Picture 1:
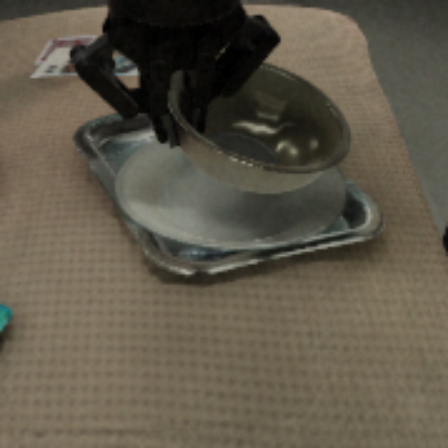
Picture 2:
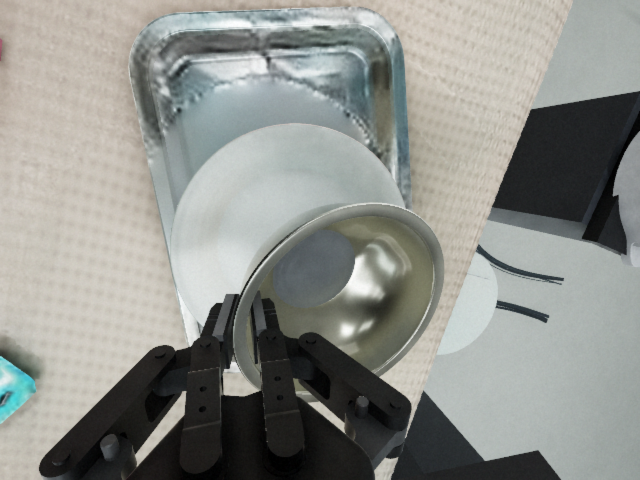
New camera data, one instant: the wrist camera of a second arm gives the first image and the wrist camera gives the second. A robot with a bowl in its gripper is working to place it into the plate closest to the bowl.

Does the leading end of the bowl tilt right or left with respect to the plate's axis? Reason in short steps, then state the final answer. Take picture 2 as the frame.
Leading end at (315, 269)
50 mm back along its center line: (347, 311)
If it were straight, that would be at (336, 295)
The difference has a component of 13.2 px right
At about 1.65 px/mm, that's 13.2 / 1.65 = 8.0 mm
Its rear end leans asin(8.0 / 50) = 9° that way, so its leading end points left
Answer: Left
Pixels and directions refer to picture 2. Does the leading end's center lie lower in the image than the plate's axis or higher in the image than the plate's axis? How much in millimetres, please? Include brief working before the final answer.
Leading end at (315, 269), plate at (300, 250)
Gap along the axis ≈ 25.4 mm
Pushed straight in, it lands at (307, 260)
Its miss has a component of 9.9 px down in the image
Scale that way ≈ 1.26 px/mm
Offset = 9.9 / 1.26 = 7.9 mm
Answer: Lower, 7.9 mm
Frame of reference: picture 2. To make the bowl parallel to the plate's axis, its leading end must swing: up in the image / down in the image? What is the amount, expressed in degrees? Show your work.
Leading end at (315, 269)
50 mm back along its center line: (347, 311)
If it were straight, that would be at (336, 295)
The difference has a component of 18.8 px down in the image
At about 1.62 px/mm, that's 18.8 / 1.62 = 11.6 mm
Its rear end leans asin(11.6 / 50) = 13° that way, so its leading end points up in the image
Answer: Down, 13°
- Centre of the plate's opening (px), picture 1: (231, 179)
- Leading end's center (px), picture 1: (242, 158)
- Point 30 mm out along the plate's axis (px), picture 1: (232, 149)
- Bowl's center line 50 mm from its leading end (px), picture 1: (260, 111)
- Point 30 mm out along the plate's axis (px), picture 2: (309, 261)
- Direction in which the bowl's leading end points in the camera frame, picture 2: [-0.40, -0.42, 0.81]
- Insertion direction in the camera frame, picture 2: [-0.26, -0.21, 0.94]
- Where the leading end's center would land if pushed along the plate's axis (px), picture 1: (241, 183)
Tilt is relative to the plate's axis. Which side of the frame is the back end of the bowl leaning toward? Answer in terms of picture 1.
Right
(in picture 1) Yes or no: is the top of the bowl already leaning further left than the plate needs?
no
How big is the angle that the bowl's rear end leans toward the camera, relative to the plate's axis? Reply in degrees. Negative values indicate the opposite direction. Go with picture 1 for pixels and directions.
9
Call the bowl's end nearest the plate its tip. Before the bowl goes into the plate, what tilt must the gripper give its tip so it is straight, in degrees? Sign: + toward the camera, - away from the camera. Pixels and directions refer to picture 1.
+9°
